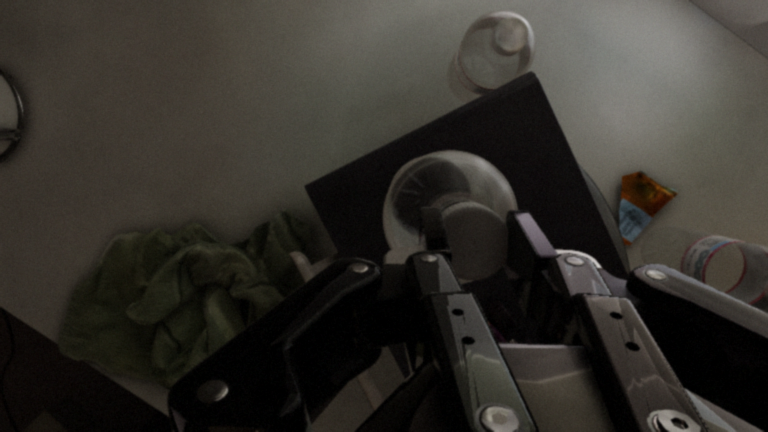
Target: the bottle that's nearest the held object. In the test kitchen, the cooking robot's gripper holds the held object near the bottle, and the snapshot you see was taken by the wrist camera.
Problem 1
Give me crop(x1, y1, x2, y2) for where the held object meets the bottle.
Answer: crop(380, 160, 530, 310)
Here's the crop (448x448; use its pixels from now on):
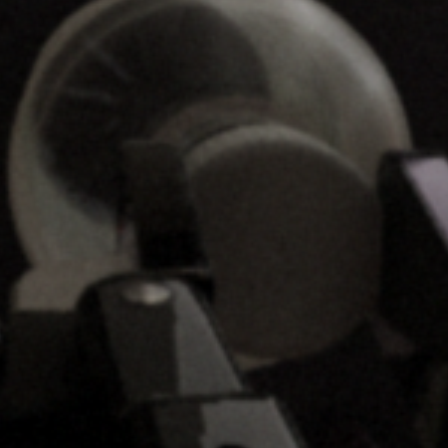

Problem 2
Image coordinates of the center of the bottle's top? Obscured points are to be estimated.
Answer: [236, 203]

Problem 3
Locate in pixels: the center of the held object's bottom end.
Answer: [260, 233]

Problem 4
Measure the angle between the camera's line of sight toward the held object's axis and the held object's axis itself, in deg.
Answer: 13°

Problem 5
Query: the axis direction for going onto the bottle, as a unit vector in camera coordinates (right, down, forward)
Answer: [0.03, -0.12, 0.99]

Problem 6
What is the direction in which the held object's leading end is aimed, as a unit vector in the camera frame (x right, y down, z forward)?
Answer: [0.02, -0.11, 0.99]

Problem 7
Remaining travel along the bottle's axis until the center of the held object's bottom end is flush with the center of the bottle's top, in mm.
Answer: Can't tell exactly when looking along the axis: roughly 2 to 22 mm. A look from the side would settle it.

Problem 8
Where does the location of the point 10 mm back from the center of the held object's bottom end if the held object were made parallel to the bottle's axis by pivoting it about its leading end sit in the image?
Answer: [272, 247]

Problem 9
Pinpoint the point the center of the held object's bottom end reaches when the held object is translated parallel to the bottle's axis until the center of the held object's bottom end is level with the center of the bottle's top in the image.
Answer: [246, 216]

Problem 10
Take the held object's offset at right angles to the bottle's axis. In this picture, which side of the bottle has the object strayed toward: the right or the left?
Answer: It has strayed toward the right.

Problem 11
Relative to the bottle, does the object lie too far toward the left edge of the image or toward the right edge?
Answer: It lies too far toward the right edge.

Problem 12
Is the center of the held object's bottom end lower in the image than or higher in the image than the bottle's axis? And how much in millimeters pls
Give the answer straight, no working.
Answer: Lower, 2 mm

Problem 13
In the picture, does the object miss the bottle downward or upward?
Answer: It misses downward in the picture.

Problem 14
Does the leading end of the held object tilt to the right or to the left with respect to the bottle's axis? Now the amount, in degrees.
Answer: Left, 1°

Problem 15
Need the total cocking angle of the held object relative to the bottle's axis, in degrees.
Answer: 1°
